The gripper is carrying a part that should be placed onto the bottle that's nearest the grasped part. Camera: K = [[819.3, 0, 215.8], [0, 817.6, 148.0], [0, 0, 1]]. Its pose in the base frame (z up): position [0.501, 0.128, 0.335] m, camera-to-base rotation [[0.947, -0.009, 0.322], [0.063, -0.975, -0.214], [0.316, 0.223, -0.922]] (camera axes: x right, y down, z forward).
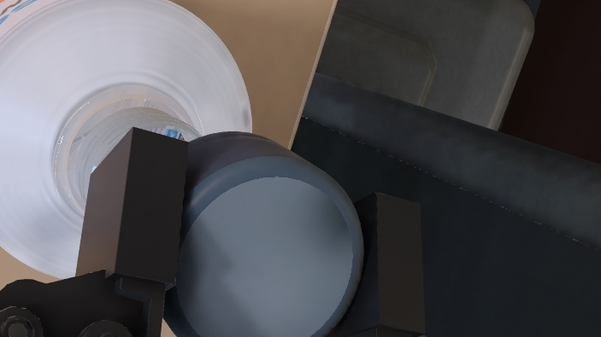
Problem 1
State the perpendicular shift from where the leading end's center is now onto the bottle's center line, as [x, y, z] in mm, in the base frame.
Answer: [-4.4, -0.4, 0.0]

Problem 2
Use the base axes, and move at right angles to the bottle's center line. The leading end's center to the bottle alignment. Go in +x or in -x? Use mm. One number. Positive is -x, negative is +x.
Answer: 4.4

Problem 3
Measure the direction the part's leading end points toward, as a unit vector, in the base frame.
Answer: [0.01, -0.01, -1.00]

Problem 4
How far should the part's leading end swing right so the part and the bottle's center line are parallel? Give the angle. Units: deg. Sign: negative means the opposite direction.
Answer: -1

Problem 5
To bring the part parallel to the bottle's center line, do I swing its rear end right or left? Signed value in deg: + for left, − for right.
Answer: -1
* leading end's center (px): [225, 228]
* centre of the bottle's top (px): [157, 188]
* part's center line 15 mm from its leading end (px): [260, 261]
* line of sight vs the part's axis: 26°
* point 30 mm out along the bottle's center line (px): [208, 243]
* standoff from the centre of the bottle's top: 24.9 mm
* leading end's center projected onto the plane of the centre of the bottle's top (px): [180, 185]
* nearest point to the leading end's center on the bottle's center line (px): [197, 232]
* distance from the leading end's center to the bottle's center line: 4.5 mm
